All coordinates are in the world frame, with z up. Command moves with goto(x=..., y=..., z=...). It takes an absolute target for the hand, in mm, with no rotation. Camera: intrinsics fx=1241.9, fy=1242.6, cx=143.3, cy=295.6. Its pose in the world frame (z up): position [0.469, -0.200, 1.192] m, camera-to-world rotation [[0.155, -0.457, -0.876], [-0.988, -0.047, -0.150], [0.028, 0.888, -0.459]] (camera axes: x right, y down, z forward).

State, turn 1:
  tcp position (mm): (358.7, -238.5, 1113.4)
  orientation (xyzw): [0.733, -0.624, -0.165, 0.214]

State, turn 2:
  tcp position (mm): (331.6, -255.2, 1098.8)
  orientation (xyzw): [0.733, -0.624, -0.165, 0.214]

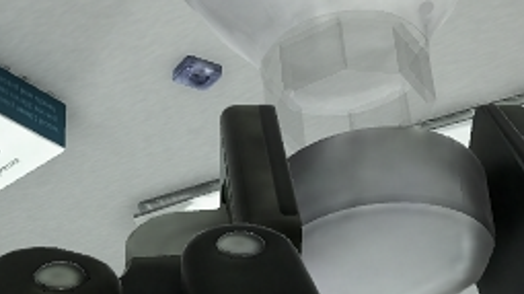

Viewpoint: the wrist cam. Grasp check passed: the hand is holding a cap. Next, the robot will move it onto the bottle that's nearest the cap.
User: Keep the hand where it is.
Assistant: goto(x=331.6, y=-255.2, z=1098.8)
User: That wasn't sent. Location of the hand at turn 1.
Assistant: (358.7, -238.5, 1113.4)
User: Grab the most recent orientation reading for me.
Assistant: [0.733, -0.624, -0.165, 0.214]
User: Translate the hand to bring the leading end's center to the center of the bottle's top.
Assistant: goto(x=325.6, y=-255.9, z=1082.2)
